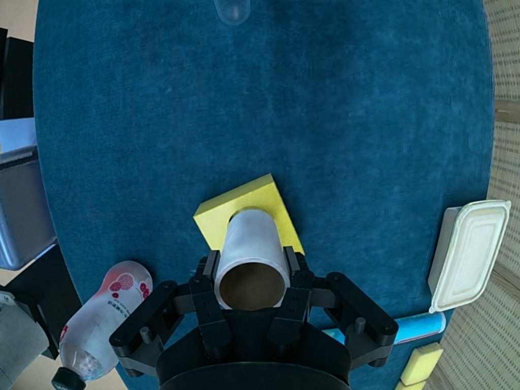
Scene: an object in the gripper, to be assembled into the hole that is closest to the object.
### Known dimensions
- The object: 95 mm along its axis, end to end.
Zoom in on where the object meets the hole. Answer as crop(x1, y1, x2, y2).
crop(200, 150, 370, 320)
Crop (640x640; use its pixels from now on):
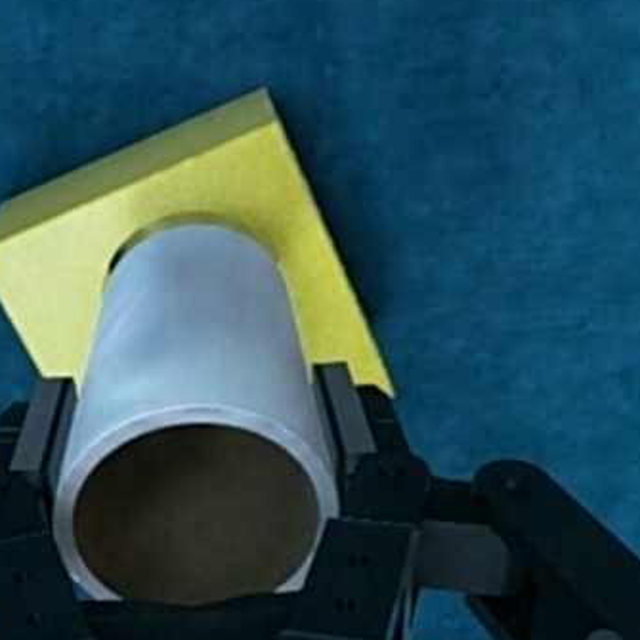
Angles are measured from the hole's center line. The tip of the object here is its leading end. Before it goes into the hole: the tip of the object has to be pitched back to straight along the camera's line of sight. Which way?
Toward the lens
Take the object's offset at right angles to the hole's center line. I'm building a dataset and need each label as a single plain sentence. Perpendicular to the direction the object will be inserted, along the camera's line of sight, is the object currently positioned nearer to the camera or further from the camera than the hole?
It is positioned nearer to the camera.
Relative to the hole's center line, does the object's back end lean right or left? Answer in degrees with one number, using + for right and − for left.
0
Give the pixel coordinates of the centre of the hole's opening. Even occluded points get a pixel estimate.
(193, 294)
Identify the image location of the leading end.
(195, 311)
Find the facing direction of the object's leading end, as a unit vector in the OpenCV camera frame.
[-0.03, -0.24, 0.97]
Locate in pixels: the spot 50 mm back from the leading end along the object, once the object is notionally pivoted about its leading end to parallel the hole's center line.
(195, 411)
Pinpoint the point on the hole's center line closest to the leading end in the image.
(193, 341)
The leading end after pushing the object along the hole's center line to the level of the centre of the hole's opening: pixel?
(194, 266)
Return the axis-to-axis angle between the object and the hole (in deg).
3 degrees
